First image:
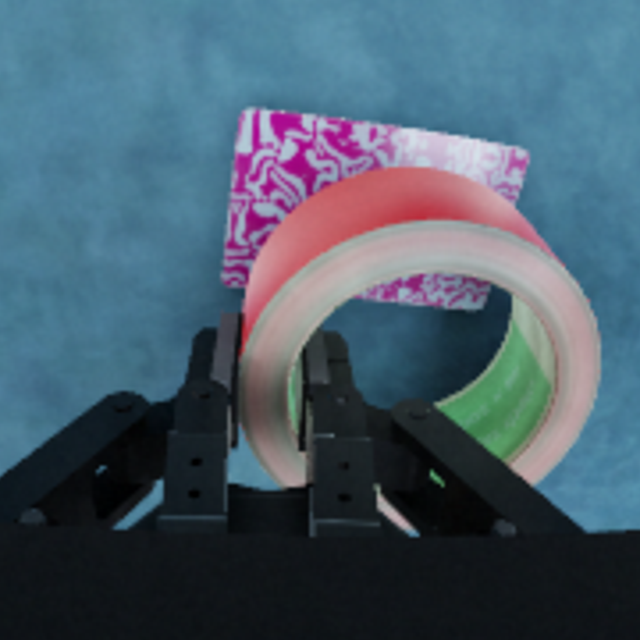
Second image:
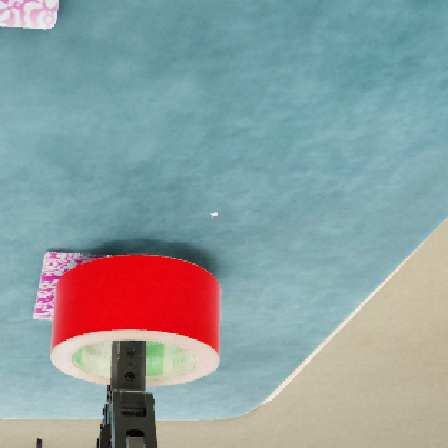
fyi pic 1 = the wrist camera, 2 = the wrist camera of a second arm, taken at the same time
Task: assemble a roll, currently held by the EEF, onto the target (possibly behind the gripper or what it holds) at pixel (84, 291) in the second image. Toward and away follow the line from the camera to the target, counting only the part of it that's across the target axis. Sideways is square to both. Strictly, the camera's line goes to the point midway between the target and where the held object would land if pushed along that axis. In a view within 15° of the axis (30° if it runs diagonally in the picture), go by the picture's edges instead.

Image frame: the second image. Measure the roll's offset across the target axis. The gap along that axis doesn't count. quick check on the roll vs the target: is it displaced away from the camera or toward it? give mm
toward the camera, 7.5 mm

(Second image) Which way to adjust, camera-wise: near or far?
Far.

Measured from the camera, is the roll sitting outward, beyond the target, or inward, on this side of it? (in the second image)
Inward

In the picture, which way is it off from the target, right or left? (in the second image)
right

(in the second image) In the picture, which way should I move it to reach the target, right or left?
left

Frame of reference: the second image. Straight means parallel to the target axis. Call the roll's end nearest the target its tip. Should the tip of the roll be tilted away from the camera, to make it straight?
Yes

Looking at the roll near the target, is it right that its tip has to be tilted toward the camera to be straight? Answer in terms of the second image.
No

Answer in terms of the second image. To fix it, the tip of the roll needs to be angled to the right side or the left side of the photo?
It needs to be angled to the left side.

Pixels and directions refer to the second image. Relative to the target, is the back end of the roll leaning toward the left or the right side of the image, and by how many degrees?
Toward the left side, 4 degrees

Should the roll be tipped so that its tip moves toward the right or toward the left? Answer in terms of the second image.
Its tip should move toward the left.
